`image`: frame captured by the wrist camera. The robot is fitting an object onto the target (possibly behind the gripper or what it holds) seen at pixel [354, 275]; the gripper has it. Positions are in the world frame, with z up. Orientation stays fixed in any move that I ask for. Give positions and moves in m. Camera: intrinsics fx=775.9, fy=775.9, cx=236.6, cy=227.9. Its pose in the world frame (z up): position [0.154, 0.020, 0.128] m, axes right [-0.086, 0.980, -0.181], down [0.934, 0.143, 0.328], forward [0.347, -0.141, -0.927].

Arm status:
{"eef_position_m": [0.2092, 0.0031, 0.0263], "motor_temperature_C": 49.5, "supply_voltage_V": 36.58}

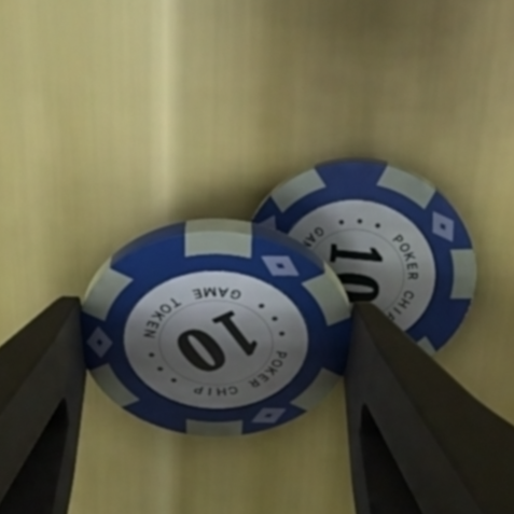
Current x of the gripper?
0.2092 m

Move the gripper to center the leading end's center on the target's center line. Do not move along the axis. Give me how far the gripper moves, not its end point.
[-0.0027, 0.0194, 0.0000]
